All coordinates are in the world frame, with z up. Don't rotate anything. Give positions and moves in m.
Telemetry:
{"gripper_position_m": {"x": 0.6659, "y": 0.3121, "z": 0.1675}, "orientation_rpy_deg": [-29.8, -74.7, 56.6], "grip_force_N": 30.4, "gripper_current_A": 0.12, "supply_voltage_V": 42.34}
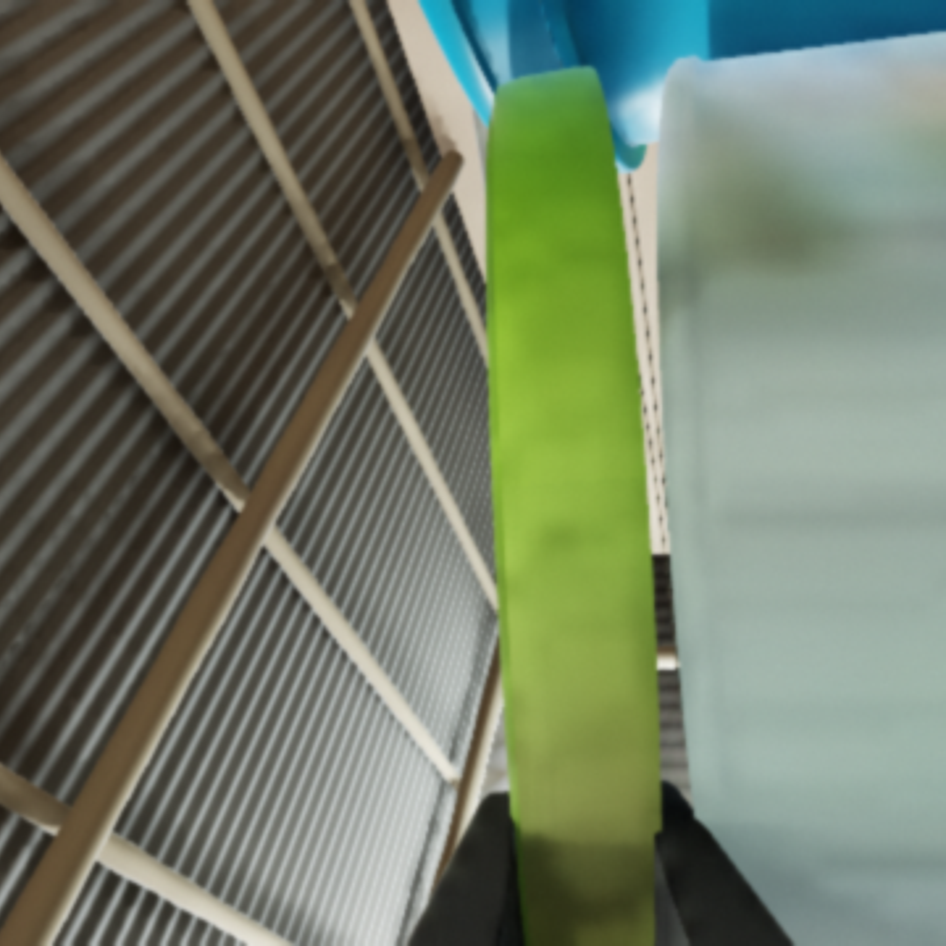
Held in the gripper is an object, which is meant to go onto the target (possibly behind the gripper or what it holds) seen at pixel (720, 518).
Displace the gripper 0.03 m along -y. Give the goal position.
{"x": 0.6659, "y": 0.2821, "z": 0.1675}
